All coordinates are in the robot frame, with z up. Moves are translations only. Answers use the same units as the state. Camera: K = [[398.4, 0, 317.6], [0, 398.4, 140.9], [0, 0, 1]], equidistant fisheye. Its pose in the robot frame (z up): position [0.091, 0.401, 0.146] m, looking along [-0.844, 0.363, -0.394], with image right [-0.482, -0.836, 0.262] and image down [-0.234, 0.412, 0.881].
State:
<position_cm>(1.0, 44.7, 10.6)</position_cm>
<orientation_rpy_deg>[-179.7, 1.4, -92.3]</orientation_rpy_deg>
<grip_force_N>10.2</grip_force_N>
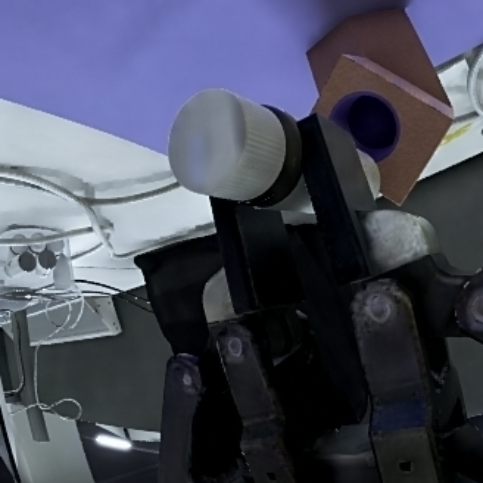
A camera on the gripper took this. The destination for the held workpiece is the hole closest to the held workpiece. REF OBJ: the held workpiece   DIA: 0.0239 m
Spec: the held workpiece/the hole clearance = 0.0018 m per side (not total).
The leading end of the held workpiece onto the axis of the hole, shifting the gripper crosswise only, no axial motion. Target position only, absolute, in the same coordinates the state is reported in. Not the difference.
(1.6, 44.0, 9.2)
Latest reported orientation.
[-179.7, 1.4, -92.3]
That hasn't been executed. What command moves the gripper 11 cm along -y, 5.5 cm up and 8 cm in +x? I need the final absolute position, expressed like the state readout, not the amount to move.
(9.0, 33.7, 16.1)
